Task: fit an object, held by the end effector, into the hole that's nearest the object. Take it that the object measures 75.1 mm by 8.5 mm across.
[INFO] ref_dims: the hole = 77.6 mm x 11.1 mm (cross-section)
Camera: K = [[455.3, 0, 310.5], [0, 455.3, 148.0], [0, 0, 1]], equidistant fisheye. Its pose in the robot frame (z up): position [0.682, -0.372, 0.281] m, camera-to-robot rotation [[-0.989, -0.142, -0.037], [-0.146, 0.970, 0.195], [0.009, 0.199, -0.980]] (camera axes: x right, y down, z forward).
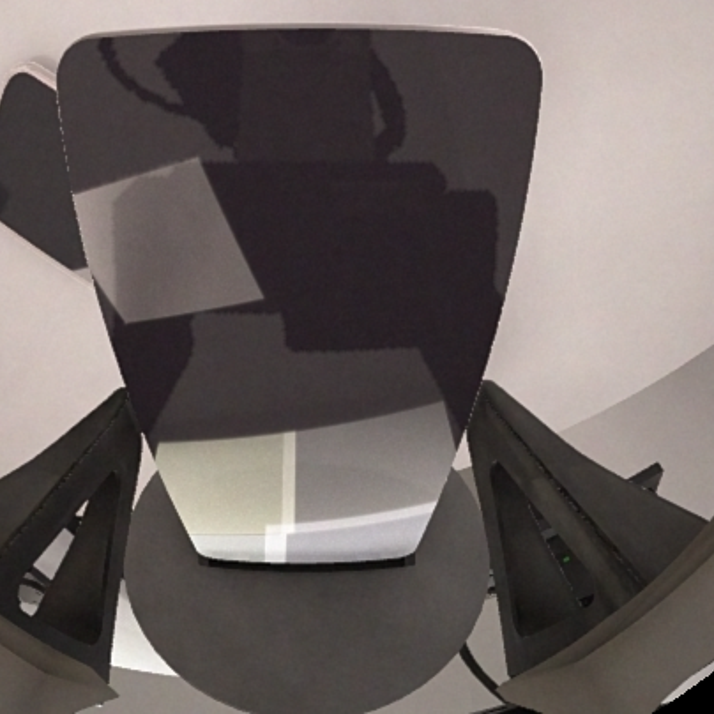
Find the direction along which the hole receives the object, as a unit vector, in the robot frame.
[-0.13, 0.91, -0.38]

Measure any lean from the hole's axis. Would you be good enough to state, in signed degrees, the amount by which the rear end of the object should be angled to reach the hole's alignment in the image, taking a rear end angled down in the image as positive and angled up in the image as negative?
+16.1°

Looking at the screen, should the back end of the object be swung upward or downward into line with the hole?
downward

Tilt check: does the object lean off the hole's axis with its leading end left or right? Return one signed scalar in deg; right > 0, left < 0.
0.6

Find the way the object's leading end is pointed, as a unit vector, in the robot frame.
[-0.15, 0.98, -0.11]

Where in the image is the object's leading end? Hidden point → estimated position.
[306, 553]

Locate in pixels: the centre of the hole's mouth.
[306, 558]

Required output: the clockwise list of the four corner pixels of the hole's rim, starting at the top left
[199, 538], [413, 538], [416, 565], [197, 565]

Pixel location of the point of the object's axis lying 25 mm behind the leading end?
[305, 527]

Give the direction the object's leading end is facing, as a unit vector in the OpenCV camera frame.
[0.00, 0.95, 0.31]

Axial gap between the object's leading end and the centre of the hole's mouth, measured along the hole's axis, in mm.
Can't tell exactly from nearly end-on: about 0 to 9 mm. A look from the side would help.

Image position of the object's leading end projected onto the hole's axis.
[306, 558]

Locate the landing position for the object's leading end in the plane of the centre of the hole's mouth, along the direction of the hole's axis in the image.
[306, 554]
